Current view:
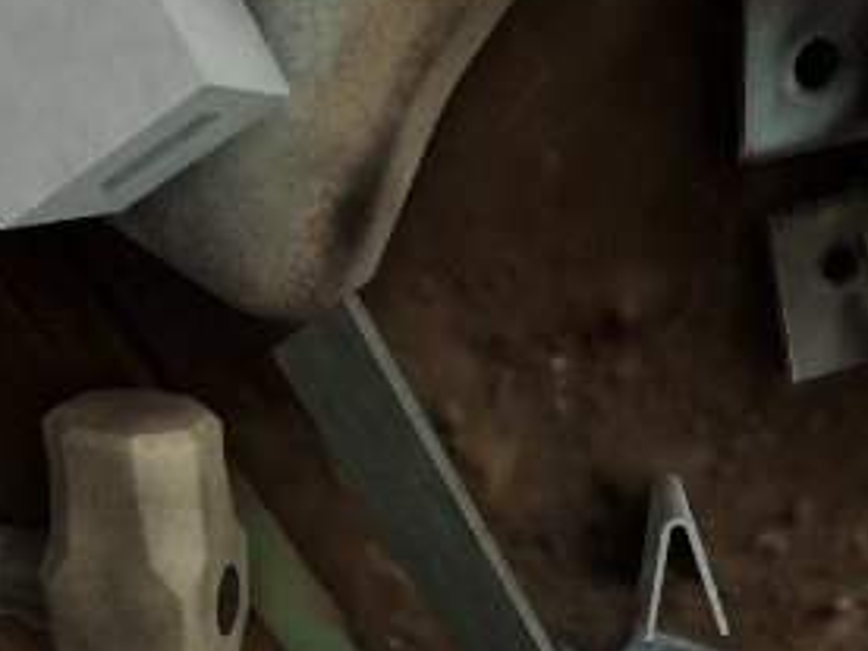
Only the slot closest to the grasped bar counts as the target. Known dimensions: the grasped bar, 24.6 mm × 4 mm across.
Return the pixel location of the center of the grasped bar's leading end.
(310, 322)
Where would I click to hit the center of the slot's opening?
(149, 157)
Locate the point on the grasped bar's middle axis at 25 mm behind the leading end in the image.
(378, 437)
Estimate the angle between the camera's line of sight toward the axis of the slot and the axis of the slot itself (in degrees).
78
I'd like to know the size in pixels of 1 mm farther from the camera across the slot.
1.5
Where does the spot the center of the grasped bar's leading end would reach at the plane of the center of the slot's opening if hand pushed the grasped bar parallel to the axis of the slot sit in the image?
(197, 129)
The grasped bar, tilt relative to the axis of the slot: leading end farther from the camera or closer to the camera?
farther
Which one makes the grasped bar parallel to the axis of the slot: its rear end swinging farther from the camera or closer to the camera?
farther
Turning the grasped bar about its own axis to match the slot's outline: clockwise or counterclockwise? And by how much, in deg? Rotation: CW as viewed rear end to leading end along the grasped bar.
20° clockwise
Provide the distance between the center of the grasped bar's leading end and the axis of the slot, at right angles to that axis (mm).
9.7
